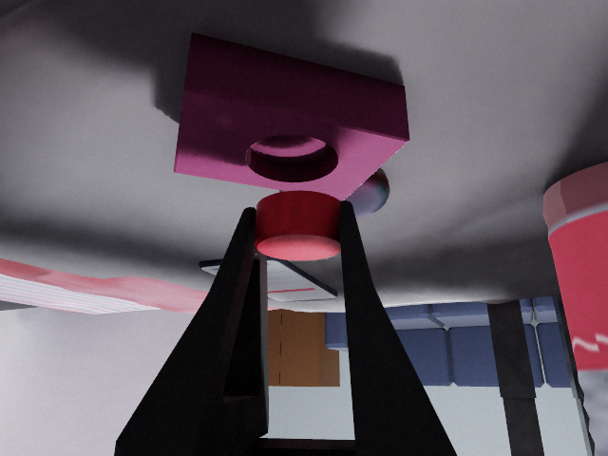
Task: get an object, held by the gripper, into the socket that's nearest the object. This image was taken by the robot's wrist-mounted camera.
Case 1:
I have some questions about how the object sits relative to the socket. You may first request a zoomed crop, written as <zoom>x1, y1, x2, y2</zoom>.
<zoom>230, 100, 430, 300</zoom>
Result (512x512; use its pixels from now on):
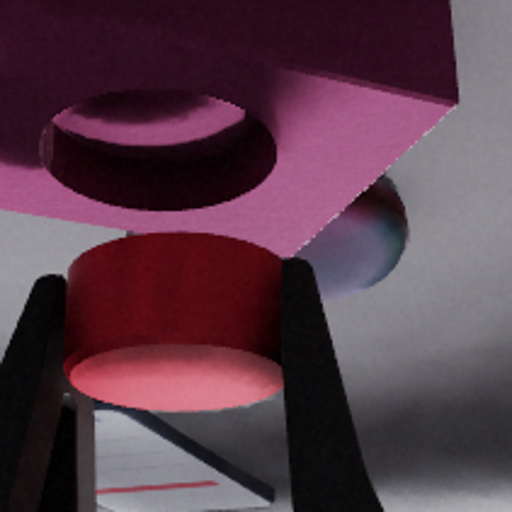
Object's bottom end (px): (179, 280)
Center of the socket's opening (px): (158, 156)
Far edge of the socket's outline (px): (158, 211)
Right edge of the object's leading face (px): (291, 282)
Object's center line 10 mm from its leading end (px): (178, 351)
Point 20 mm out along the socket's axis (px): (154, 293)
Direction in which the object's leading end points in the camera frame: [0.00, -0.93, 0.36]
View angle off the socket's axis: 60°
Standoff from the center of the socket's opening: 15.9 mm
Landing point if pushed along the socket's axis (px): (181, 176)
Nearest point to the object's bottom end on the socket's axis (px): (155, 264)
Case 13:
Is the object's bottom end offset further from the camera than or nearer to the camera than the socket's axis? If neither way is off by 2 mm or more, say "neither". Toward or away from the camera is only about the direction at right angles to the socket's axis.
Further
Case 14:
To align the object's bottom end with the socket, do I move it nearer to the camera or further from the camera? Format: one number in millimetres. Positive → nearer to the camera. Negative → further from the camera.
5.2
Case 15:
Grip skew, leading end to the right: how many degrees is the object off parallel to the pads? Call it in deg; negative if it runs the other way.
0
